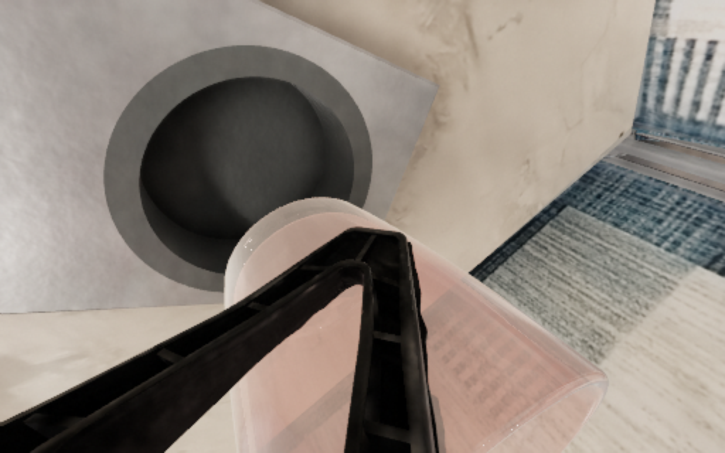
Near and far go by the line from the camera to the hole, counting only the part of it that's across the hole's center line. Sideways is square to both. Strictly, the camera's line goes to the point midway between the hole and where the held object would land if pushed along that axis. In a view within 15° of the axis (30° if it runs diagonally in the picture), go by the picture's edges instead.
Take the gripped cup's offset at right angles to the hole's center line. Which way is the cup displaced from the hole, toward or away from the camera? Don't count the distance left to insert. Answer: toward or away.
away

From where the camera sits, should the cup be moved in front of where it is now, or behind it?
in front

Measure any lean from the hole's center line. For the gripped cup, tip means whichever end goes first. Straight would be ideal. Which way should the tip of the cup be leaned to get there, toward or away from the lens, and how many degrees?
Away from the lens, 2°

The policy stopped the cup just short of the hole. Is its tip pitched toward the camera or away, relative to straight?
Its tip is pitched toward the camera.
